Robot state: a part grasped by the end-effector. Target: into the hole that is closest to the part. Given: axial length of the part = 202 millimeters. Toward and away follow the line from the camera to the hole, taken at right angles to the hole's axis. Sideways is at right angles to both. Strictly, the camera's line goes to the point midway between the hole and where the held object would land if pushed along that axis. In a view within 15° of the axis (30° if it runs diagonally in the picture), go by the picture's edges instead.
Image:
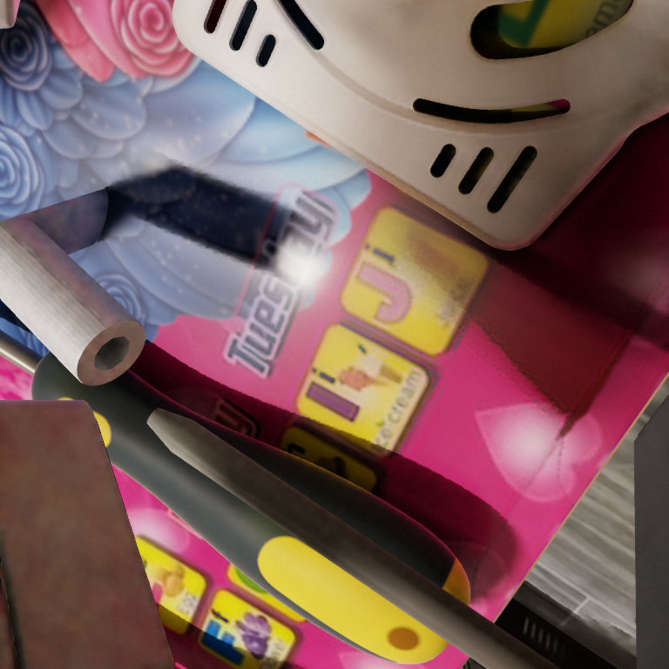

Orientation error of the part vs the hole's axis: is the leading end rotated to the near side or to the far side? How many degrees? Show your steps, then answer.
If it were straight, the part would be seen about 61° from end-on
It's seen about 73° from end-on
Its back end leans 73 - 61 = 12° to the far side, so its leading end points to the near side
Answer: near side, 12°
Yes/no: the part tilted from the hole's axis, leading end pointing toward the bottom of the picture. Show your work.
Leading end at [153, 415]
50 mm back along its center line: [410, 592]
If it were straight, that would be at [376, 640]
The difference has a component of 59.7 px toward the top of the picture
At about 6.96 px/mm, that's 59.7 / 6.96 = 8.6 mm
Its back end leans asin(8.6 / 50) = 10° that way, so its leading end points toward the bottom of the picture
Answer: yes
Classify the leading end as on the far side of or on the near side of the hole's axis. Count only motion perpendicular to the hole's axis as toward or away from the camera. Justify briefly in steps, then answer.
Leading end at [153, 415], hole at [112, 353]
Gap along the axis ≈ 28.0 mm
Pushed straight in, it lands at [56, 318]
Its miss has a component of 64.0 px to the near side
Scale that way ≈ 3.15 px/mm
Offset = 64.0 / 3.15 = 20.3 mm
Answer: near side
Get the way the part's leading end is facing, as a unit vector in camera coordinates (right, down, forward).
[-0.83, -0.53, 0.15]
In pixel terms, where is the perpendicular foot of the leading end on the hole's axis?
[201, 441]
